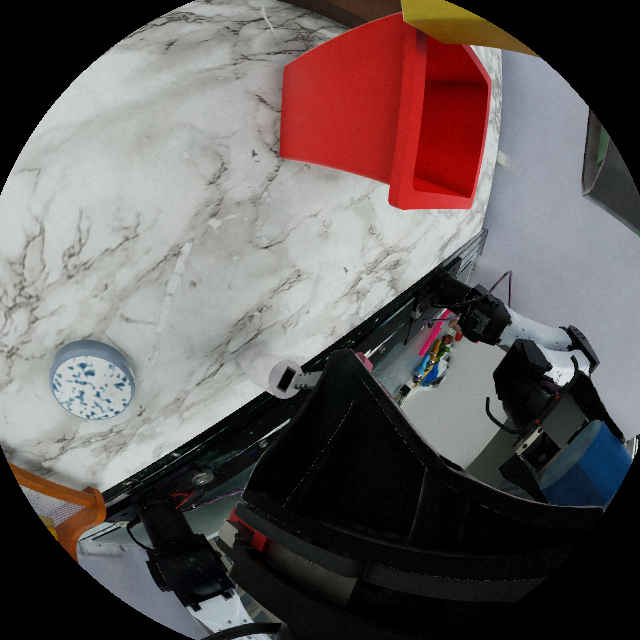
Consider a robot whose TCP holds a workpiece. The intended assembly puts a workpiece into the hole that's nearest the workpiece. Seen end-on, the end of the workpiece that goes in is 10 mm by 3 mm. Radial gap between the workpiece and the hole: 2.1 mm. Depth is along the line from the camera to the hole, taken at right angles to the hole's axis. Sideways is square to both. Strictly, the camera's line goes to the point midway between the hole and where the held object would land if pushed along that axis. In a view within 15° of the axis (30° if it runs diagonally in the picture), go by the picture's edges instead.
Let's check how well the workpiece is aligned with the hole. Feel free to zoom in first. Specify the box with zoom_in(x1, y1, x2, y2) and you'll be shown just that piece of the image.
zoom_in(250, 330, 350, 430)
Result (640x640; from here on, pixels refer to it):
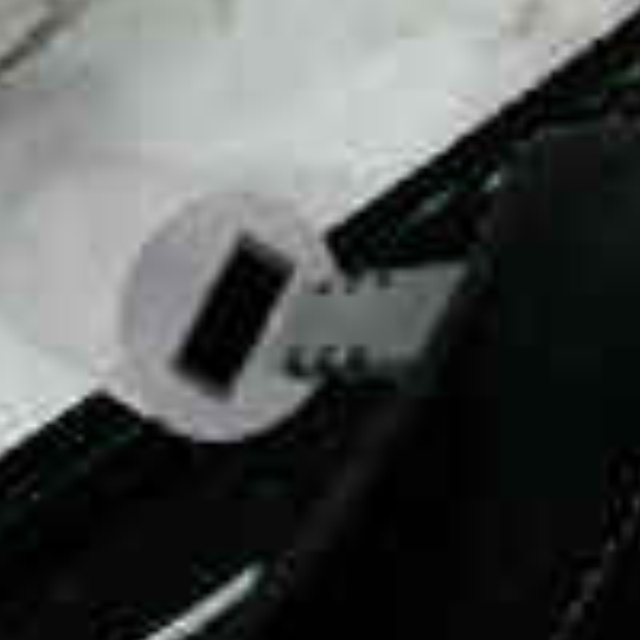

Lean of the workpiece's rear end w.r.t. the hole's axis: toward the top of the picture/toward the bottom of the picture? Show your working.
Leading end at (282, 332)
10 mm back along its center line: (355, 326)
If it were straight, that would be at (338, 354)
The difference has a component of 32.2 px toward the top of the picture
At about 10.79 px/mm, that's 32.2 / 10.79 = 3.0 mm
Its rear end leans asin(3.0 / 10) = 17° that way, so its leading end points toward the bottom of the picture
Final answer: Up

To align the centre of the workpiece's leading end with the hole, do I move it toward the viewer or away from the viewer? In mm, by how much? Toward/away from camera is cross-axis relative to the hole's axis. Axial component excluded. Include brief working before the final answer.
Leading end at (282, 332), hole at (233, 317)
Gap along the axis ≈ 14.2 mm
Pushed straight in, it lands at (212, 304)
Its miss has a component of 24.4 px toward the viewer
Scale that way ≈ 8.17 px/mm
Offset = 24.4 / 8.17 = 3.0 mm
Final answer: Away, 3.0 mm

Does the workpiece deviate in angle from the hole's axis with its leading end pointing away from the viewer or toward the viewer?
Toward

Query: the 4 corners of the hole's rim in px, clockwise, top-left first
(239, 243), (288, 273), (228, 389), (176, 362)

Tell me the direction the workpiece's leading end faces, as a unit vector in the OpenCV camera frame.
[-0.75, 0.23, 0.62]

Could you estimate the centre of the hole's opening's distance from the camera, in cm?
16.2 cm
